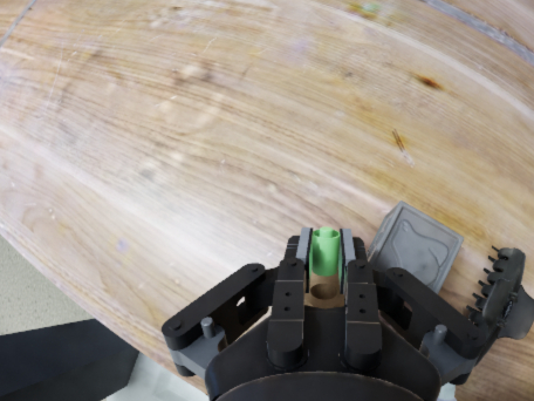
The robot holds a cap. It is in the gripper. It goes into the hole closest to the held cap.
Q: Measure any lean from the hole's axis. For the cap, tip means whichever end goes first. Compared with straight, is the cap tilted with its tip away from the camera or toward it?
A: It's tilted with its tip toward the camera.
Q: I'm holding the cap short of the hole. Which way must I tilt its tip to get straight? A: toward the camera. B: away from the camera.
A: B
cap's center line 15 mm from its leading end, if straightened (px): [325, 249]
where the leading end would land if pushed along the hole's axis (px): [323, 292]
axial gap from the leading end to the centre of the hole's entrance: 17 mm
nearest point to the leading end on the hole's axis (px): [325, 269]
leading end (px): [324, 270]
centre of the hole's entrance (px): [323, 291]
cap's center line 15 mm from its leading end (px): [325, 247]
